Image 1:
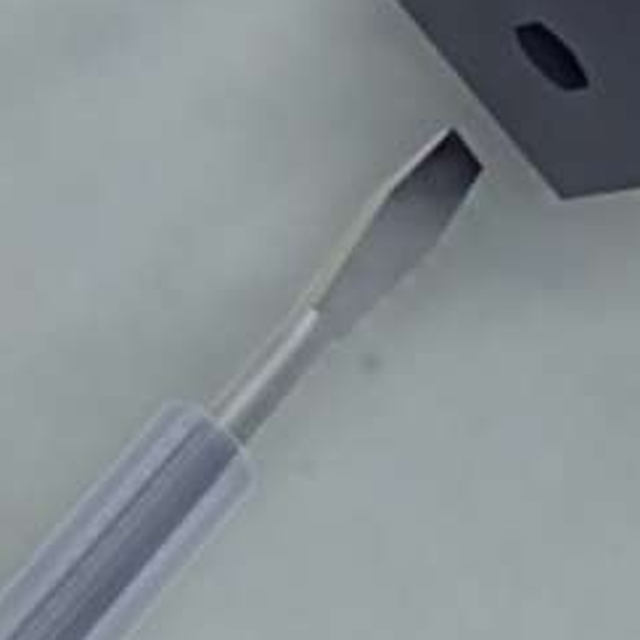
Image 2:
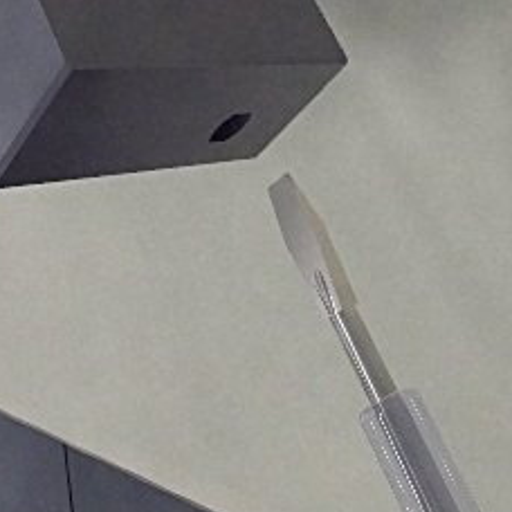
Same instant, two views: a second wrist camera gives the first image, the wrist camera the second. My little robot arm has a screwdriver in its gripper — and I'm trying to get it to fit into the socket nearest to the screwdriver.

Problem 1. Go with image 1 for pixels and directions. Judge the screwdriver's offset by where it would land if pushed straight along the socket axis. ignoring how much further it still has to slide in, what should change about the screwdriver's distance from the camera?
make it closer

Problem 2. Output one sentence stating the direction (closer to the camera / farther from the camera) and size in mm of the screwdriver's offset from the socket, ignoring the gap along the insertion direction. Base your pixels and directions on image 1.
The screwdriver is 2.3 mm farther from the camera.

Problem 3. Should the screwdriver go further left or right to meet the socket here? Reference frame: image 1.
right

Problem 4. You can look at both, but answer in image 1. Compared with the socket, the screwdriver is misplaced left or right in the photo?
Left

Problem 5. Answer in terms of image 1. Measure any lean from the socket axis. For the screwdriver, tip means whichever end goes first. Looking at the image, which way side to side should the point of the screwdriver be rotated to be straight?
Left
